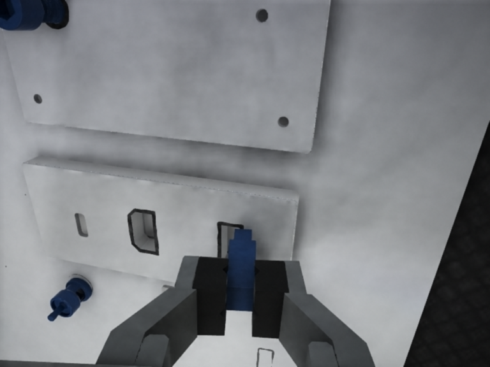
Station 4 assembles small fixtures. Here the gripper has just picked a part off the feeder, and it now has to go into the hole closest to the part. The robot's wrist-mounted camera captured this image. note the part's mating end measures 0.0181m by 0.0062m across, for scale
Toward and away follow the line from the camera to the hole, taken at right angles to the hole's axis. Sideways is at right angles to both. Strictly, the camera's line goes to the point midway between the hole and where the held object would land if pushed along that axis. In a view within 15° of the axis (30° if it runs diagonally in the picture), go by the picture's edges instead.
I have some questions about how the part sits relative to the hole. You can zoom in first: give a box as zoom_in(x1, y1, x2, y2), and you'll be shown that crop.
zoom_in(170, 190, 290, 310)
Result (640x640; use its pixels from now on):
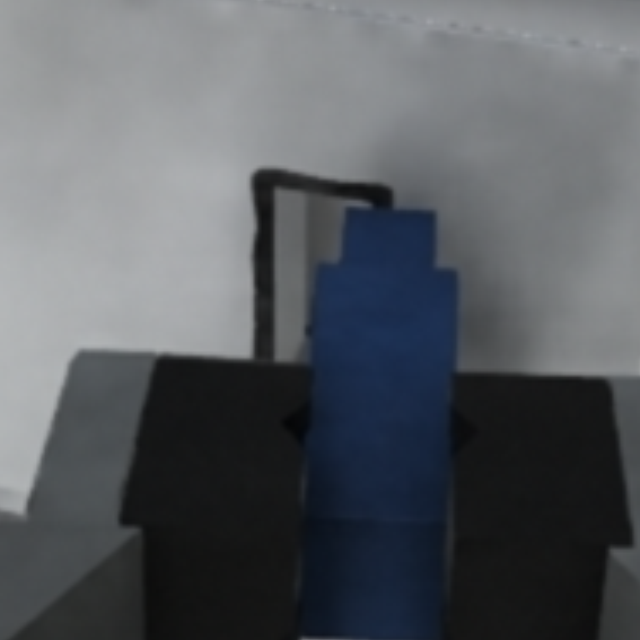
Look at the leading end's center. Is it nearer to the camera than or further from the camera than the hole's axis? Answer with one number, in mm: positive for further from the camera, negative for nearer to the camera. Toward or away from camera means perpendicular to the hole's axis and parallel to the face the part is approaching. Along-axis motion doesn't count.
-3.4
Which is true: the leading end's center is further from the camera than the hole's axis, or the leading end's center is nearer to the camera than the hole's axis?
Nearer
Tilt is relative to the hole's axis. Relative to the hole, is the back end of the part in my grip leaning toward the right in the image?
Yes
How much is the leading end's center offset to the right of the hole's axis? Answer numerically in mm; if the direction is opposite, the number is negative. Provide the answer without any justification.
4.4
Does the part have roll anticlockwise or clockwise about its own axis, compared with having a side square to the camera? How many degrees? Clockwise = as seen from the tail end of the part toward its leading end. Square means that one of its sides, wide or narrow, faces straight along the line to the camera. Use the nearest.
0°
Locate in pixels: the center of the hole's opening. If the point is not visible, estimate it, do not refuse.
(321, 307)
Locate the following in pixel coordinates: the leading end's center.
(385, 316)
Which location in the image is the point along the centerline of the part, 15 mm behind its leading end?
(377, 460)
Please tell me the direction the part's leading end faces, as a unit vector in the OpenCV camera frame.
[0.02, -0.43, 0.90]
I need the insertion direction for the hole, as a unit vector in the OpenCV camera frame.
[0.24, -0.41, 0.88]
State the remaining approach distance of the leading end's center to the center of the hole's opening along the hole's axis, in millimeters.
2.2 mm
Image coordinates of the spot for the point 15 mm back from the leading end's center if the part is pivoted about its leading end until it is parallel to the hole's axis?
(327, 454)
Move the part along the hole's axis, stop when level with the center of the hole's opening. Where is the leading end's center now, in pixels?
(392, 298)
